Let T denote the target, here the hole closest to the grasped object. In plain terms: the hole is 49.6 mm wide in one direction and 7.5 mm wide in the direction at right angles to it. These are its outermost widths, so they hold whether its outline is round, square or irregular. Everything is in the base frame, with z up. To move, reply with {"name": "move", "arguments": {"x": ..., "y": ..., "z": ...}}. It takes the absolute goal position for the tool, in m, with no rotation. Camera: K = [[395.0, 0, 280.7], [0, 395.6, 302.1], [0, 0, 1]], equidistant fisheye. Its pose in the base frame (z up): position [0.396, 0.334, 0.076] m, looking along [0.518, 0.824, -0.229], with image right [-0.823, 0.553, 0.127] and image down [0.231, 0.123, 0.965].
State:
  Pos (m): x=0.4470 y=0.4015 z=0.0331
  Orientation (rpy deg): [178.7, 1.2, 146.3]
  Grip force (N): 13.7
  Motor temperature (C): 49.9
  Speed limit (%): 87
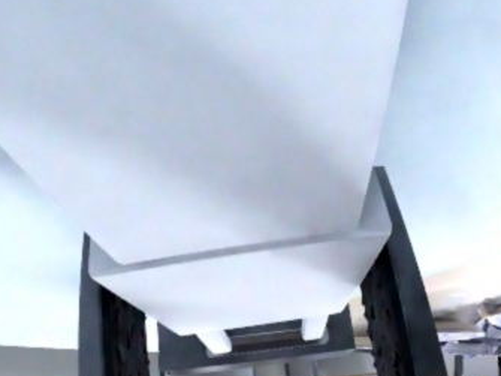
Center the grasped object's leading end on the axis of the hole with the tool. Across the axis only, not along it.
{"name": "move", "arguments": {"x": 0.4472, "y": 0.4014, "z": 0.0330}}
